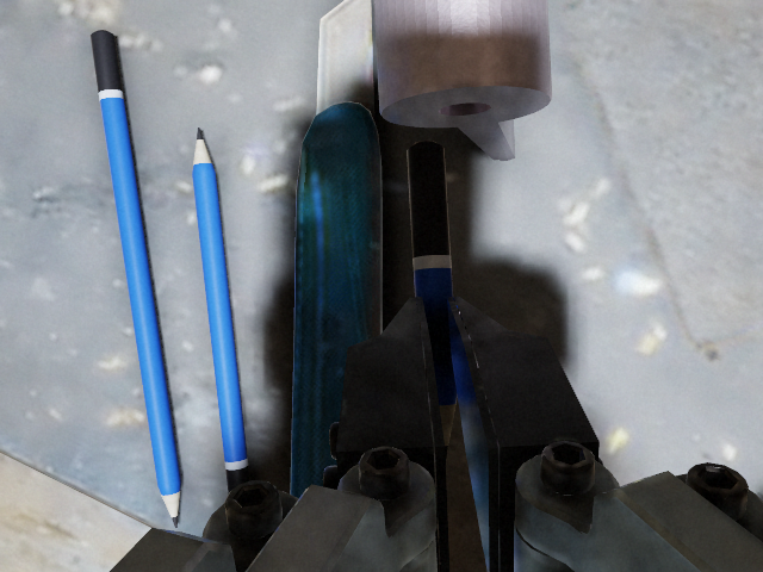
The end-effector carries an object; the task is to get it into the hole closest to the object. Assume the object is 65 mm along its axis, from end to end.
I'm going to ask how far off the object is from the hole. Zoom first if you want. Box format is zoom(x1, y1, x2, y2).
zoom(270, 40, 560, 330)
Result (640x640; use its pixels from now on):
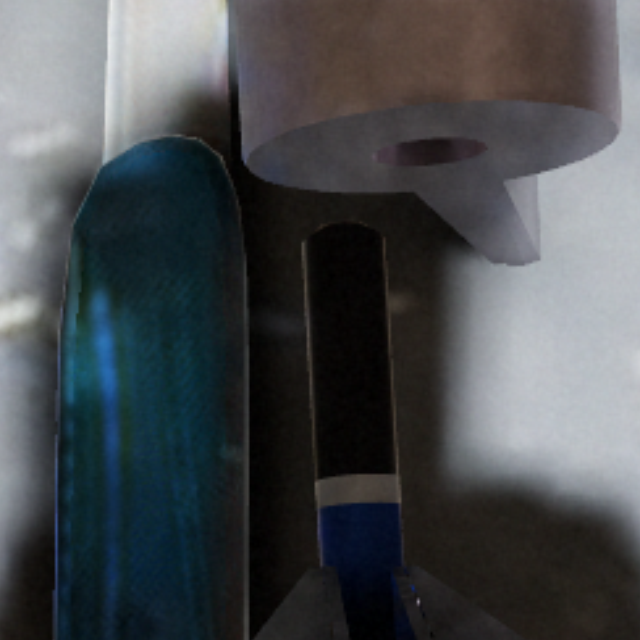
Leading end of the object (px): (342, 224)
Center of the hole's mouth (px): (429, 152)
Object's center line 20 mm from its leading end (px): (354, 441)
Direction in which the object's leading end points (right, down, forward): [-0.05, -1.00, 0.08]
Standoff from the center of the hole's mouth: 7 mm
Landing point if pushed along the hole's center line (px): (337, 143)
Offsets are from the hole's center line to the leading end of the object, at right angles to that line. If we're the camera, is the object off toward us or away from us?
toward us
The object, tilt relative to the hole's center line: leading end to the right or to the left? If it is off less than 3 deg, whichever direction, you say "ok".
ok
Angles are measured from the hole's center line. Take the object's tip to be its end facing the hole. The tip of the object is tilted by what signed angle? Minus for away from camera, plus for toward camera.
-6°
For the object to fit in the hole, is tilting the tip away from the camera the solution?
No
